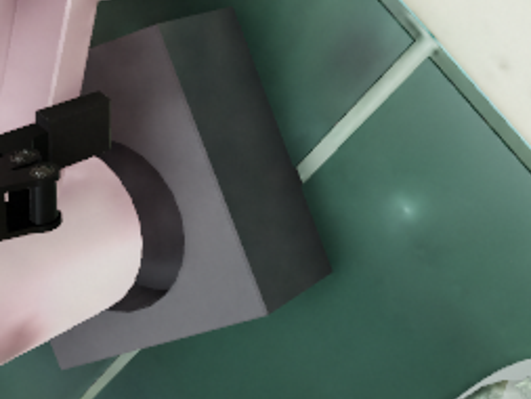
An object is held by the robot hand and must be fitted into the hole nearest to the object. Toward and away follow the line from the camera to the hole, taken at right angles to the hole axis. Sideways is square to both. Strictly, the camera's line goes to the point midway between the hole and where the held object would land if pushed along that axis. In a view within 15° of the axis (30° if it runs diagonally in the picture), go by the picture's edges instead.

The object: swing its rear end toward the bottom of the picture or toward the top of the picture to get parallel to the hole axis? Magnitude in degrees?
Down, 1°
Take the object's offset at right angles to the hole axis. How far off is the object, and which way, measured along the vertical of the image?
4.5 mm toward the top
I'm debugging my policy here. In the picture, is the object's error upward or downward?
Upward
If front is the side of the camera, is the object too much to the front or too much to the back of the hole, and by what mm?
Too much to the back, 4.1 mm.
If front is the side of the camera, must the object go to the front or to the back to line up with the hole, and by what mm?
To the front, 4.1 mm.
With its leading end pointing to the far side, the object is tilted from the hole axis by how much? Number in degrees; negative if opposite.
-1
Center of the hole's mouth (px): x=107, y=226
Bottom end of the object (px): x=69, y=228
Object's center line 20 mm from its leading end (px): x=8, y=253
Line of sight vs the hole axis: 52°
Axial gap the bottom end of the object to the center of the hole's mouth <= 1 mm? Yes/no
No
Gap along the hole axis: 8.4 mm
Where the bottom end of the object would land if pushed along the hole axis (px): x=93, y=218
